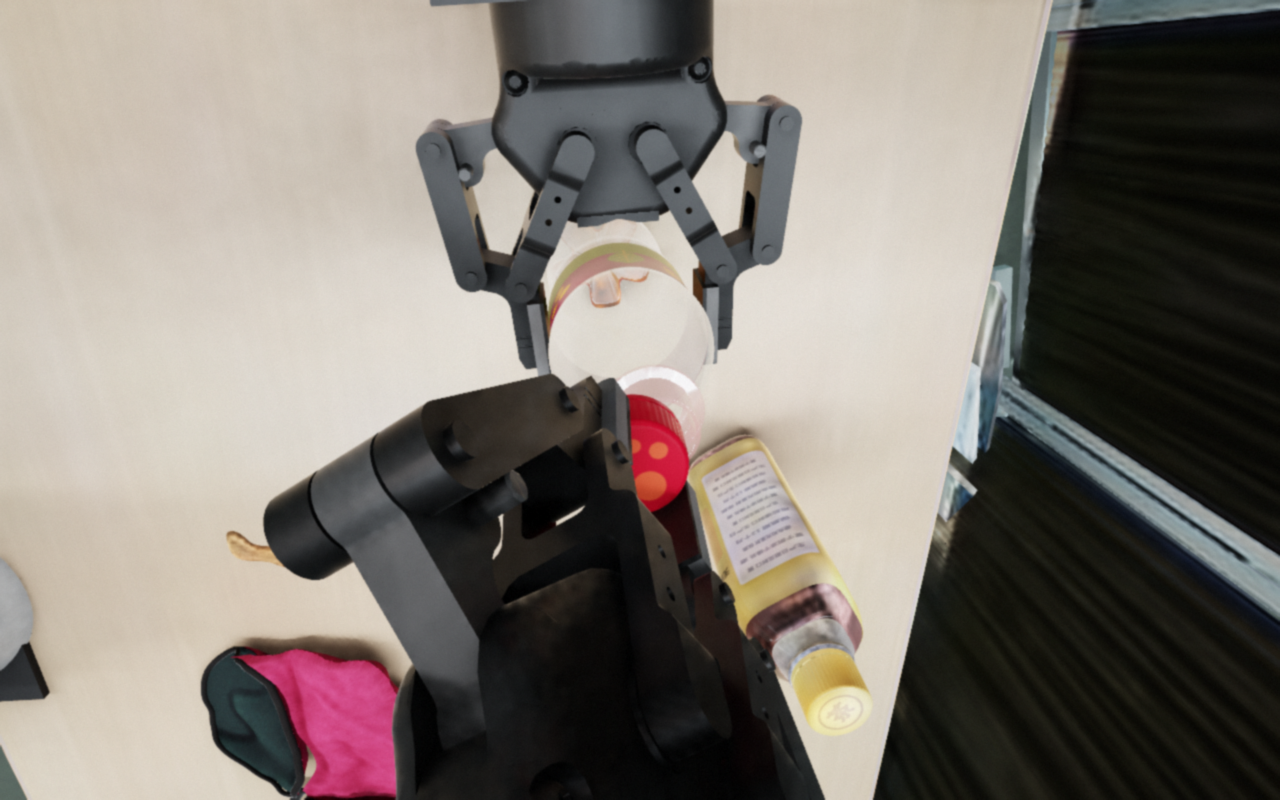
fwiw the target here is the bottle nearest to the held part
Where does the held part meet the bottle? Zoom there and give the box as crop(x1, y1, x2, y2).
crop(520, 330, 780, 590)
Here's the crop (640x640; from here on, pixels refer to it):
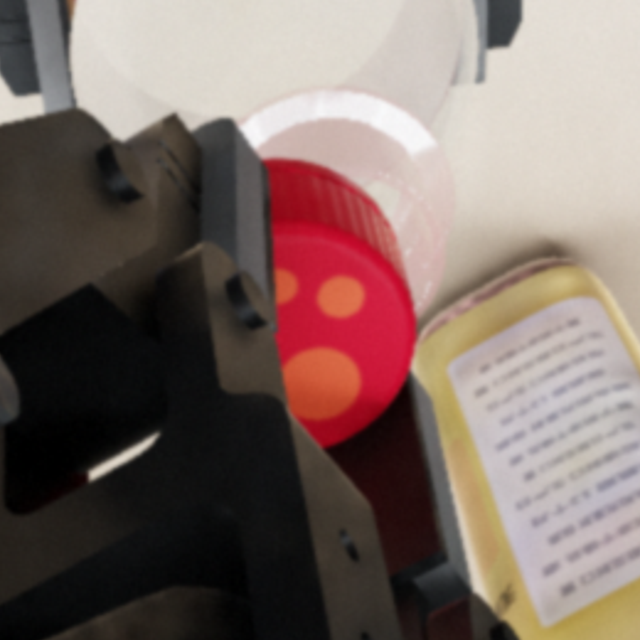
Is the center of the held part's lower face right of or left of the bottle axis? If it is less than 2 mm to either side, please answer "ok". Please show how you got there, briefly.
Leading end at (272, 275), bottle at (343, 262)
Gap along the axis ≈ 7.6 mm
Pushed straight on, it lands at (266, 246)
Its miss has a component of 71.2 px left
Scale that way ≈ 8.48 px/mm
Offset = 71.2 / 8.48 = 8.4 mm
Final answer: Left
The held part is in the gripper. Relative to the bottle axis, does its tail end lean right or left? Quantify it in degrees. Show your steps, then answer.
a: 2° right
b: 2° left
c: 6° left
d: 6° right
Leading end at (272, 275)
10 mm back along its center line: (278, 318)
If it were straight, that would be at (281, 318)
The difference has a component of 2.7 px left
At about 9.26 px/mm, that's 2.7 / 9.26 = 0.3 mm
Its tail end leans asin(0.3 / 10) = 2° that way, so its leading end points right
Final answer: b
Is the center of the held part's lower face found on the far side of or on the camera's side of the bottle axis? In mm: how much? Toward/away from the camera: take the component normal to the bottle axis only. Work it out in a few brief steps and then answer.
Leading end at (272, 275), bottle at (343, 262)
Gap along the axis ≈ 7.6 mm
Pushed straight on, it lands at (266, 246)
Its miss has a component of 35.4 px towards the camera
Scale that way ≈ 7.53 px/mm
Offset = 35.4 / 7.53 = 4.7 mm
Final answer: Camera's side, 4.7 mm
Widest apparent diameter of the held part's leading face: 259 px
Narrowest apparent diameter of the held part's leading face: 228 px
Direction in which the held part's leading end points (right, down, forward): [-0.08, -0.41, 0.91]
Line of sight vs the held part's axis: 28°
